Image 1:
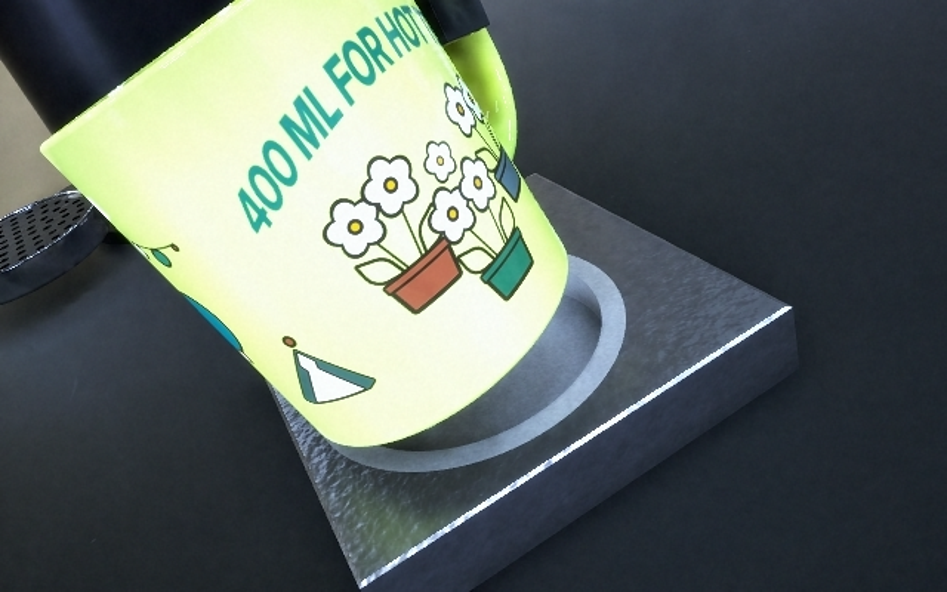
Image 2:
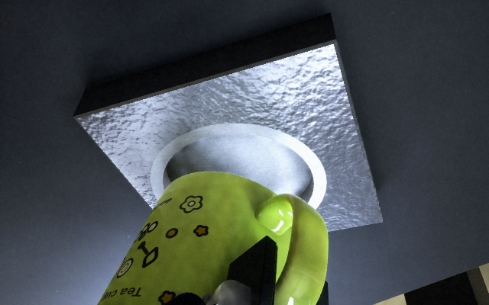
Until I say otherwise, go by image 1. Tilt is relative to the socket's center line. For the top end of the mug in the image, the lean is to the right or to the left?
left

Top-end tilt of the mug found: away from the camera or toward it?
The top end is tilted 6° away from the camera.

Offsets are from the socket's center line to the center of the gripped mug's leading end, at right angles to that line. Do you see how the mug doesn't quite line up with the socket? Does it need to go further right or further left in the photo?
It needs to go further right.

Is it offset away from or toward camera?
Toward
